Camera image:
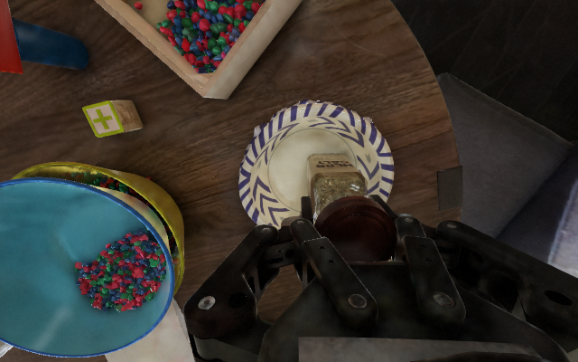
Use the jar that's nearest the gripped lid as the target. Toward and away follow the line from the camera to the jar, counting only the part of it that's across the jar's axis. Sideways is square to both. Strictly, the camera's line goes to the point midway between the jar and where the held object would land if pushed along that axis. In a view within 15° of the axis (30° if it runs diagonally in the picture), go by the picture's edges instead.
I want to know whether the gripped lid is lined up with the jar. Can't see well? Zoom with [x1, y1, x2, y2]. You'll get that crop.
[280, 120, 440, 280]
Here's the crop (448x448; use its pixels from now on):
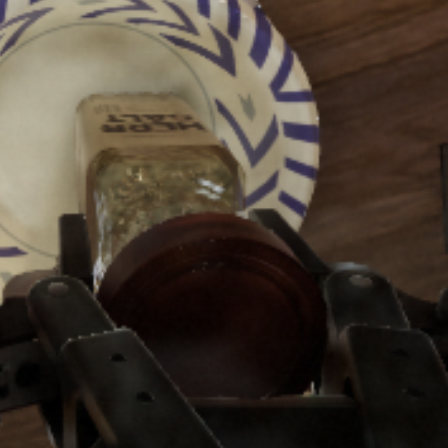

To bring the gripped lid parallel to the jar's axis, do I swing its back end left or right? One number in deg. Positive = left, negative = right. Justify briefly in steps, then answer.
Leading end at (199, 308)
10 mm back along its center line: (211, 336)
If it were straight, that would be at (211, 336)
The difference has a component of 0.1 px left
At about 5.34 px/mm, that's 0.1 / 5.34 = 0.0 mm
Its back end leans asin(0.0 / 10) = 0° that way
So: 0

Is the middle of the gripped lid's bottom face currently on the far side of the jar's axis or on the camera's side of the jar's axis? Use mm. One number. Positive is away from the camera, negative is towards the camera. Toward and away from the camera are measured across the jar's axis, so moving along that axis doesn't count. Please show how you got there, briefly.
Leading end at (199, 308), jar at (184, 271)
Gap along the axis ≈ 25.4 mm
Pushed straight on, it lands at (173, 252)
Its miss has a component of 21.5 px towards the camera
Scale that way ≈ 3.66 px/mm
Offset = 21.5 / 3.66 = 5.9 mm
So: -5.9

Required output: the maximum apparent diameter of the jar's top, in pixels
153 px

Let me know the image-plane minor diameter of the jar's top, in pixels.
133 px

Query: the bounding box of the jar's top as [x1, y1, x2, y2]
[109, 201, 259, 337]

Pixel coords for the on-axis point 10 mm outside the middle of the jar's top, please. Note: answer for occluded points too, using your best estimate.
(193, 292)

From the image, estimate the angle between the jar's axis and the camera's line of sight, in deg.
31 degrees

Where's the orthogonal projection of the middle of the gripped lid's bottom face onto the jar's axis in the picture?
(211, 330)
